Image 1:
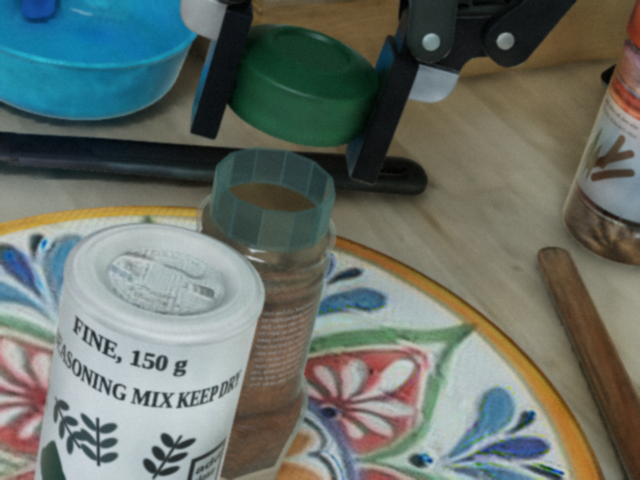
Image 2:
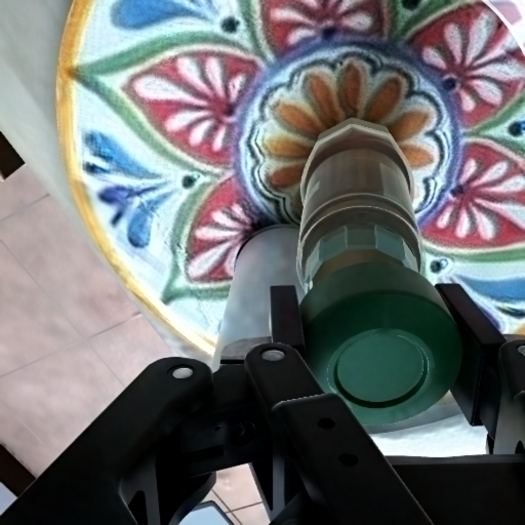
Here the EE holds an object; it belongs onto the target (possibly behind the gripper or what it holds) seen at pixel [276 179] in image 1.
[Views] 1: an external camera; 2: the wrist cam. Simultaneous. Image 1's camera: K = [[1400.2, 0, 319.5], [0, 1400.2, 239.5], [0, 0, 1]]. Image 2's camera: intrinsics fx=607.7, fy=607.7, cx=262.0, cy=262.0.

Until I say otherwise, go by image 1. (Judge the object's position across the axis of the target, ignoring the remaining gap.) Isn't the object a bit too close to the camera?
No
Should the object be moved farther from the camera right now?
No
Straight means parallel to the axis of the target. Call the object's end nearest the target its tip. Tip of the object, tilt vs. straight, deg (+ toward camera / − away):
2.6°
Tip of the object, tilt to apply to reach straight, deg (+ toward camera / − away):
-2.6°
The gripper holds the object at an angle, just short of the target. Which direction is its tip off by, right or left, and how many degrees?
Left, 5.8 degrees
